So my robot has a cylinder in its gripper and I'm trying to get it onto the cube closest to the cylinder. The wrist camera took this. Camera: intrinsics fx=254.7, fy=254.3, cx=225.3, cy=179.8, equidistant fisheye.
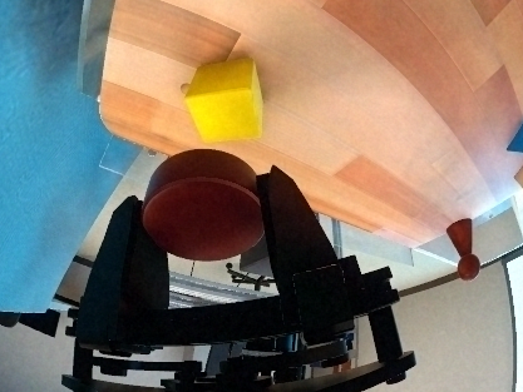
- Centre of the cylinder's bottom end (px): (205, 194)
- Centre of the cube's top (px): (224, 118)
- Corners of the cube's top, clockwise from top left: (183, 98), (250, 88), (261, 138), (203, 143)
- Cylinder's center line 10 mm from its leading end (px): (204, 214)
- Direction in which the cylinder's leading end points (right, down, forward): [-0.03, -0.64, 0.77]
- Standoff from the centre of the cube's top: 37.9 mm
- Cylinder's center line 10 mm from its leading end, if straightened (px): (200, 218)
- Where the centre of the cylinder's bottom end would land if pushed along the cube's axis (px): (219, 125)
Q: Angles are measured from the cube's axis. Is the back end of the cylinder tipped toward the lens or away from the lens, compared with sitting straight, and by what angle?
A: Toward the lens, 16°
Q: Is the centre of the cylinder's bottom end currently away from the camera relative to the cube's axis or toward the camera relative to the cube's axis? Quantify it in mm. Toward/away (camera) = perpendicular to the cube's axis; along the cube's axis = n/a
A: 4.9 mm away
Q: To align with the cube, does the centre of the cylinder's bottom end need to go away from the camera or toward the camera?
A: Toward
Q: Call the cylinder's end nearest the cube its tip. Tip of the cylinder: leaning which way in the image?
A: Left
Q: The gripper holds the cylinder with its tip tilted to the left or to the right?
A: The tip is tilted to the left.
